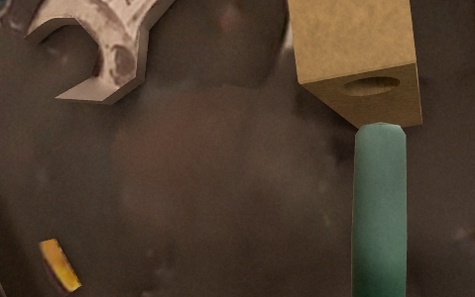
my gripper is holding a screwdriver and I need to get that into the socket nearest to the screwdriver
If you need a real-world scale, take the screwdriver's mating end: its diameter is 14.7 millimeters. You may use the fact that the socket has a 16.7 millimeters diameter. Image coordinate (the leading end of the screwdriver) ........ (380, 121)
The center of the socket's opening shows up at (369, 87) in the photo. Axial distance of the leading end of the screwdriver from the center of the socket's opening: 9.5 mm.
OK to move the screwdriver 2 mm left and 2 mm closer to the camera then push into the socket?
Not yet. Swing the screwdriver's rear end 8° right and 6° closer to the camera, pivoting on its leading end. Then make that move, and guide it straight in.
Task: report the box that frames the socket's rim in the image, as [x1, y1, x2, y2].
[338, 76, 400, 95]
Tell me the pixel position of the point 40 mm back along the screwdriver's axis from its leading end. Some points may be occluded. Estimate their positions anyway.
(378, 261)
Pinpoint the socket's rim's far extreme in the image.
(370, 94)
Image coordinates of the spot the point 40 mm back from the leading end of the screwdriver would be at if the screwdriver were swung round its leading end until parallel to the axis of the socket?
(397, 264)
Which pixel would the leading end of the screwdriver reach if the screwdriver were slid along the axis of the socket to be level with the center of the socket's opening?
(376, 87)
